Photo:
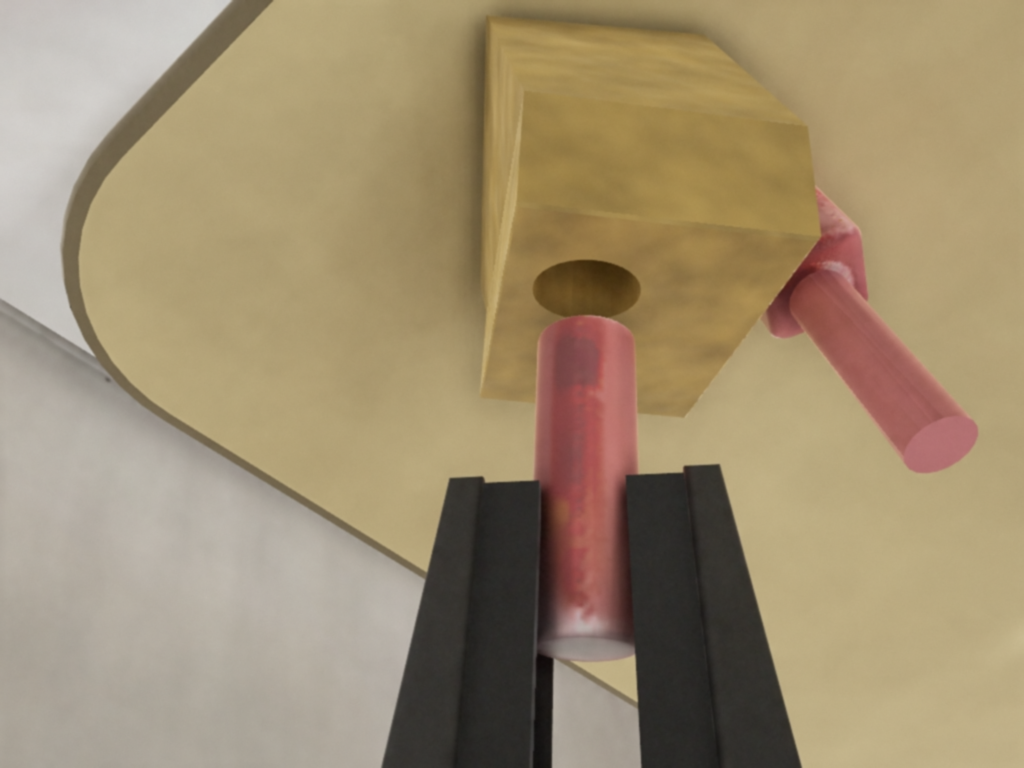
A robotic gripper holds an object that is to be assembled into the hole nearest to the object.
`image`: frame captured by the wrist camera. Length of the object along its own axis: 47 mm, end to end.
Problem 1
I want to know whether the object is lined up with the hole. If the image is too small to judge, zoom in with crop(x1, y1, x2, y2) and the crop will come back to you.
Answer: crop(290, 130, 830, 670)
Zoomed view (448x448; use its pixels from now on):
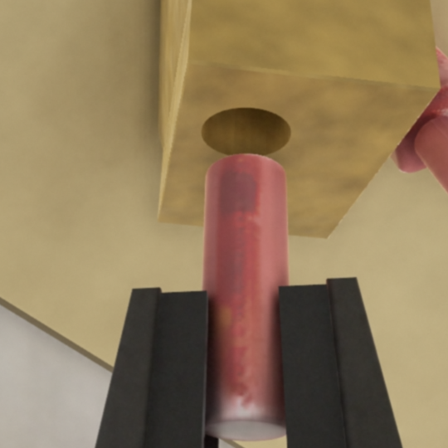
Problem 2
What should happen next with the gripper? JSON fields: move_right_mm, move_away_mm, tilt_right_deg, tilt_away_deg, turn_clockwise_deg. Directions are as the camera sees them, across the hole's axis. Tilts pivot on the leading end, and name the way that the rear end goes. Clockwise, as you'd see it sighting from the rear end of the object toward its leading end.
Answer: {"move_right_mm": -0.1, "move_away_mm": 1.7, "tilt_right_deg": -1, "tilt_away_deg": 5, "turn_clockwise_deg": 0}
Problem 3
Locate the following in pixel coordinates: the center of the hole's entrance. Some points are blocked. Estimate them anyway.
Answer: (245, 133)
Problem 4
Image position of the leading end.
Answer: (245, 171)
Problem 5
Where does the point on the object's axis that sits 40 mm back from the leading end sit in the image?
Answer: (246, 385)
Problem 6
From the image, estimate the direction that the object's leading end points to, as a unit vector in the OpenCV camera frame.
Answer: [0.04, -0.86, 0.51]
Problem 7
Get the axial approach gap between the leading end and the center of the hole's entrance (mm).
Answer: 9.3 mm
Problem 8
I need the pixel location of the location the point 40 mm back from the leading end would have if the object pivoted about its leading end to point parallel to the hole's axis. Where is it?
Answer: (241, 390)
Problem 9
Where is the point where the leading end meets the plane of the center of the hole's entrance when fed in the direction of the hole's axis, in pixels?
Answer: (246, 129)
